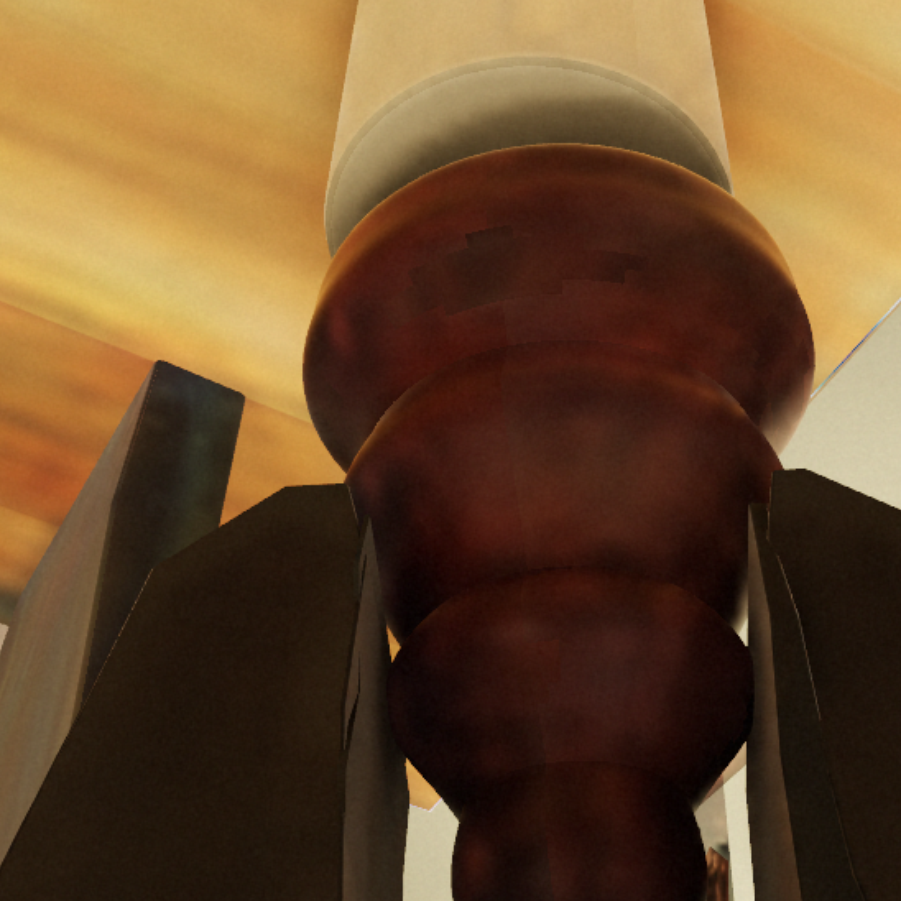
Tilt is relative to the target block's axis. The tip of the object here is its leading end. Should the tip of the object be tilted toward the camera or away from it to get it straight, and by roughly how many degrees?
Away from the camera, 7°
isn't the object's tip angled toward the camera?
yes
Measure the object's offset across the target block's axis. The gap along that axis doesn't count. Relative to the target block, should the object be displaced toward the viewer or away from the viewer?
Toward the viewer
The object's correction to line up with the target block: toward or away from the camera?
Toward
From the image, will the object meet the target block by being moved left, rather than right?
Yes
